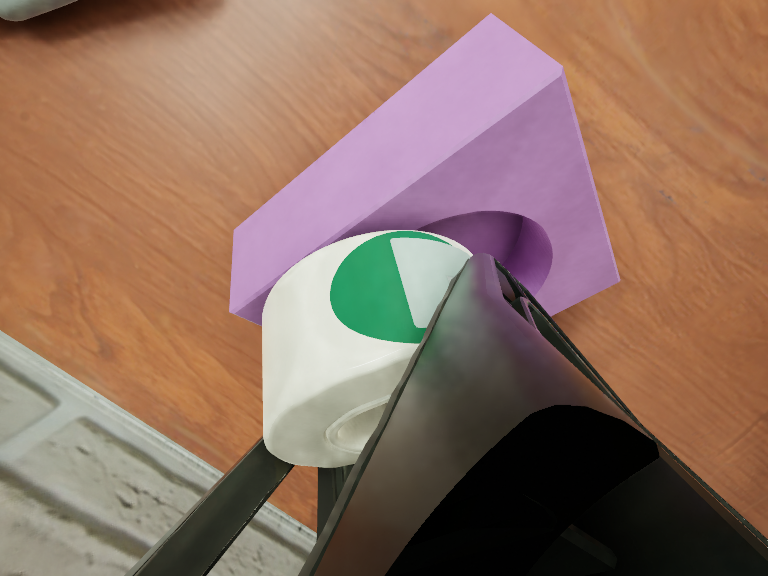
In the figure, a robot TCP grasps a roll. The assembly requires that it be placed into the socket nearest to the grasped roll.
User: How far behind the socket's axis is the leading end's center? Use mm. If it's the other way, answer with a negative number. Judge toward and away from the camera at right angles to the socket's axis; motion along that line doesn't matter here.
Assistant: -8.4
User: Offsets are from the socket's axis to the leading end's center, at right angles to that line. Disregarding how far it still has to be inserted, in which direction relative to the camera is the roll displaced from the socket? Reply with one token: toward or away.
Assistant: toward
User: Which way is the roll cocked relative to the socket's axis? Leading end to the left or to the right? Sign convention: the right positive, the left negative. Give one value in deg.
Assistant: 0.3
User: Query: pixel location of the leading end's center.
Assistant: (377, 311)
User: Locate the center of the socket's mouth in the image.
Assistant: (451, 295)
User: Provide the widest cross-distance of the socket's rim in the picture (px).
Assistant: 215
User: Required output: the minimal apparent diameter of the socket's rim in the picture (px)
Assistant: 123
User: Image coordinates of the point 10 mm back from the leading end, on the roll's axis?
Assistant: (385, 346)
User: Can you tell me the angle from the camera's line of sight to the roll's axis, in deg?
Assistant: 55.0
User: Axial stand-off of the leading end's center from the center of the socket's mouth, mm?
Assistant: 3.1 mm
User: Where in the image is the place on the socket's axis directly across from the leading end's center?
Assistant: (455, 304)
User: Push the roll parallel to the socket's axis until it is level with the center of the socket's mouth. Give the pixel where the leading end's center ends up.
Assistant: (374, 301)
